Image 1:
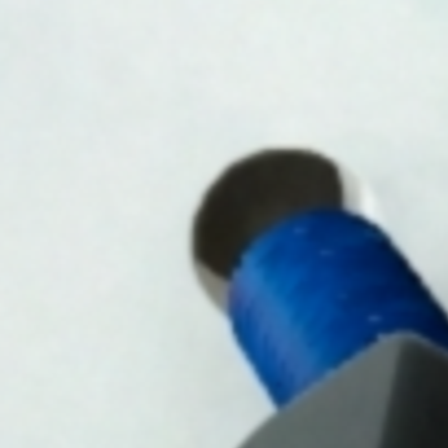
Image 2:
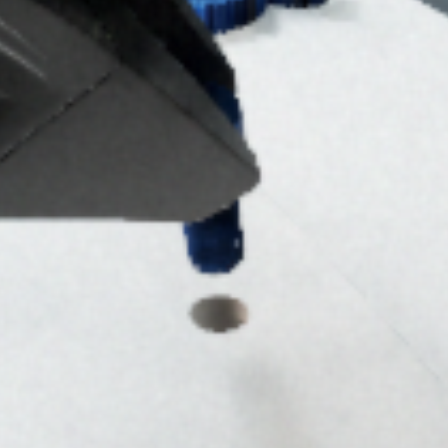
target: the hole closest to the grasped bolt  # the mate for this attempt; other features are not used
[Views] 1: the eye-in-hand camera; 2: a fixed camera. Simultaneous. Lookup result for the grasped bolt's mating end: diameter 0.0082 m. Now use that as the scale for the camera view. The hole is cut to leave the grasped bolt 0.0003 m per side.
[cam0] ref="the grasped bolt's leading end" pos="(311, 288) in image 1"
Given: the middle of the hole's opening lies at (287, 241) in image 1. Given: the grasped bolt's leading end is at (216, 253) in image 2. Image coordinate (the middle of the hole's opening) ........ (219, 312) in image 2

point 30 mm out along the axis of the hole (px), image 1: (370, 360)
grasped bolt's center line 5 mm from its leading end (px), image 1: (344, 337)
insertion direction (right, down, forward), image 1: [-0.10, -0.18, 0.98]
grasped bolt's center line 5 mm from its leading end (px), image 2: (212, 231)
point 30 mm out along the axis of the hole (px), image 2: (217, 135)
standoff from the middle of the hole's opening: 11.0 mm
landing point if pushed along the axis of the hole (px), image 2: (217, 313)
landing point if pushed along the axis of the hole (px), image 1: (286, 250)
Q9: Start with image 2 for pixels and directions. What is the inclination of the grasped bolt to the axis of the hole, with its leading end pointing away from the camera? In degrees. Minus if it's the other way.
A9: +18
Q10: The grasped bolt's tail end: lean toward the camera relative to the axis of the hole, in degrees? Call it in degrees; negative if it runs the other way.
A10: +18
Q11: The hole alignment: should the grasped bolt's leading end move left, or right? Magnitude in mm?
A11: right, 0.4 mm
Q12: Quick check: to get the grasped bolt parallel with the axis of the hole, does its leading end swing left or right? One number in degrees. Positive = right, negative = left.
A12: -6
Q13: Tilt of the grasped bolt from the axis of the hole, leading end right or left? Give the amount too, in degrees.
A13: right, 6 deg
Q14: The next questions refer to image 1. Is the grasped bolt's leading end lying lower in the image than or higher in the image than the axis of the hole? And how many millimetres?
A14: lower, 0.4 mm
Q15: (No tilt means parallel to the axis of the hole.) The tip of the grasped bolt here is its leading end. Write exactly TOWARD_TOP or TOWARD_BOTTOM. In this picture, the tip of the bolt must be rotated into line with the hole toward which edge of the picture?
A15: TOWARD_BOTTOM
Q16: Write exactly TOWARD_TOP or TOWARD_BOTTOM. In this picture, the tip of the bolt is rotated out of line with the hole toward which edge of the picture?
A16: TOWARD_TOP
